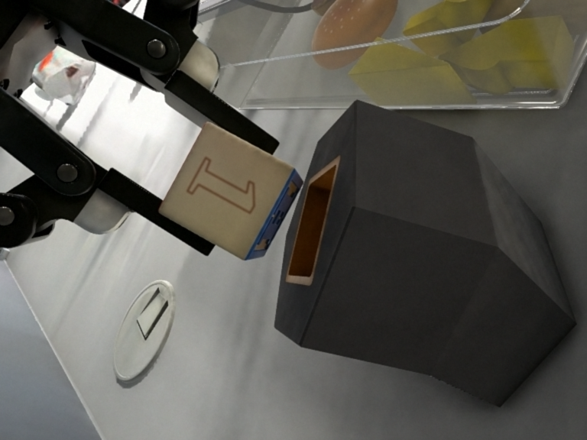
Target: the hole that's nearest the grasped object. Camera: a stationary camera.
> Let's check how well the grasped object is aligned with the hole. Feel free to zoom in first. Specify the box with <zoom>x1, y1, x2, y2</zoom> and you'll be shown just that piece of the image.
<zoom>100, 70, 380, 350</zoom>
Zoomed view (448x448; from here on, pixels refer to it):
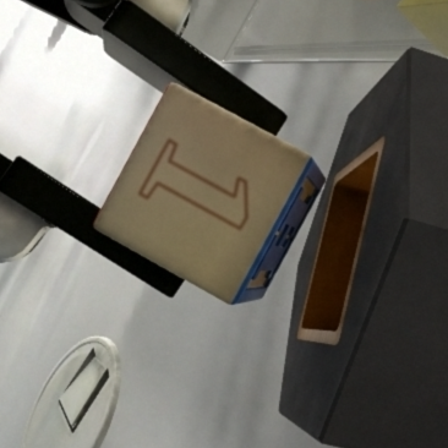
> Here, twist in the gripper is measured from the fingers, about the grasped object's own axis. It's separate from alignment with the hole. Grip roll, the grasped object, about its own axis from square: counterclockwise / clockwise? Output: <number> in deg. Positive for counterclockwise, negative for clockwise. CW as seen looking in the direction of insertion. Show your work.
Across its leading end, its midline runs from (248, 304) to (322, 167)
Square in the fingers, that would run from (246, 304) to (322, 169)
So it's rolled about 7° clockwise
Final answer: -7
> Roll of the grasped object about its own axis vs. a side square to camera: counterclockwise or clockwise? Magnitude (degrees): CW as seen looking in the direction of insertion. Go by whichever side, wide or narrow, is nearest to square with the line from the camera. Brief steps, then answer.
Across its leading end, its midline runs from (248, 304) to (322, 167)
Square to the camera, that would run from (248, 304) to (322, 168)
So it's rolled about 1° clockwise
Final answer: clockwise, 1 degree
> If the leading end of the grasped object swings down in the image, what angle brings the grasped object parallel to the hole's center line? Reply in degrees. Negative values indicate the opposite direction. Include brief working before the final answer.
Leading end at (285, 236)
30 mm back along its center line: (156, 166)
If it were straight, that would be at (134, 195)
The difference has a component of 34.9 px up in the image
At about 5.1 px/mm, that's 34.9 / 5.1 = 6.8 mm
Its tail end leans asin(6.8 / 30) = 13° that way, so its leading end points down in the image
Final answer: -13
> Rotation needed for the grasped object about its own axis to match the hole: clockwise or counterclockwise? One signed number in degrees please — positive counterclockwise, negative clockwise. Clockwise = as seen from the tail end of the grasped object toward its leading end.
10
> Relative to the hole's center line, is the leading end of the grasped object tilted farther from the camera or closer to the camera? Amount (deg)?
closer, 17 degrees
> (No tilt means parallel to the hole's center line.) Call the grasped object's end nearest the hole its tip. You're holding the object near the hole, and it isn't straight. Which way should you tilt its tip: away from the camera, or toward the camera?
away
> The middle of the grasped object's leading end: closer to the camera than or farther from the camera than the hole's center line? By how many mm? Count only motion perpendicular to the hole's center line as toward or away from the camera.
closer, 0.1 mm
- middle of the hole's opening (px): (336, 247)
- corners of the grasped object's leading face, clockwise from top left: (315, 154), (328, 178), (261, 302), (232, 307)
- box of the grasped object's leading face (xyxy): [232, 154, 328, 307]
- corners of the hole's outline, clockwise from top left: (335, 183), (379, 147), (337, 331), (300, 329)
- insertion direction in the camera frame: [0.95, 0.26, 0.17]
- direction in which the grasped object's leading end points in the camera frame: [0.87, 0.47, -0.12]
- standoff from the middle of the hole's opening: 10.5 mm
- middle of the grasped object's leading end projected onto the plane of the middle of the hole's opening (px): (335, 249)
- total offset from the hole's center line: 0.5 mm
